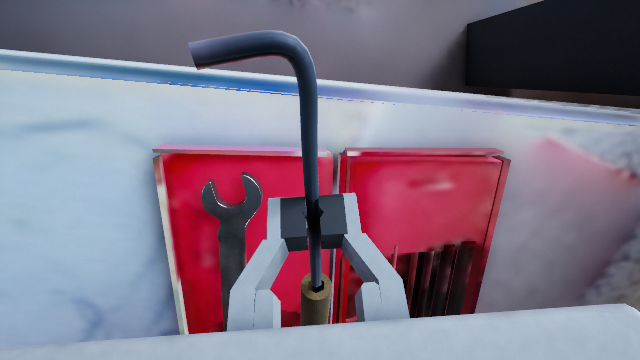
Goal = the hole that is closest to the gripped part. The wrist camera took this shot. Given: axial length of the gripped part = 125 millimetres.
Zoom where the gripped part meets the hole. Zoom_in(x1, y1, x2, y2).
zoom_in(240, 220, 340, 320)
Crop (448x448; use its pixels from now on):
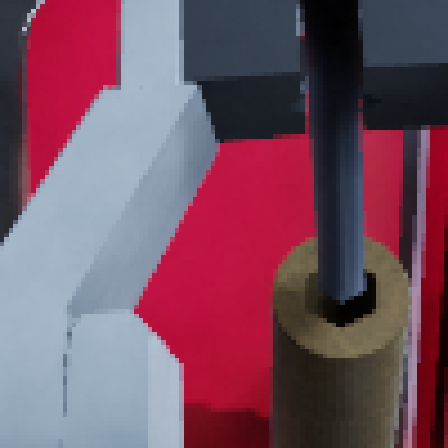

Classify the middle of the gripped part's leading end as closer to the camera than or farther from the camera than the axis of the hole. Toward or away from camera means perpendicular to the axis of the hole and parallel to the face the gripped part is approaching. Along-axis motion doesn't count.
closer

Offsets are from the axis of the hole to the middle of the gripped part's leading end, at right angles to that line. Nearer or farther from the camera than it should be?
nearer

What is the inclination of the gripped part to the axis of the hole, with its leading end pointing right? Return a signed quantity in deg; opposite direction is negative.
3

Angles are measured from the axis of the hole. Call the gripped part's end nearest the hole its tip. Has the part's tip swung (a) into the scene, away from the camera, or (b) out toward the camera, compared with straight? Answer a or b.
a
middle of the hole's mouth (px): [341, 292]
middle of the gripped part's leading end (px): [341, 279]
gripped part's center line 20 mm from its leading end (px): [336, 182]
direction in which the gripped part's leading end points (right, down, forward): [0.02, 0.75, 0.66]
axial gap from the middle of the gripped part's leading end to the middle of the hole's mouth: 6.1 mm
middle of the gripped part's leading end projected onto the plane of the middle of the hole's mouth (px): [340, 306]
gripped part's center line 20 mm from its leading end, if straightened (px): [347, 177]
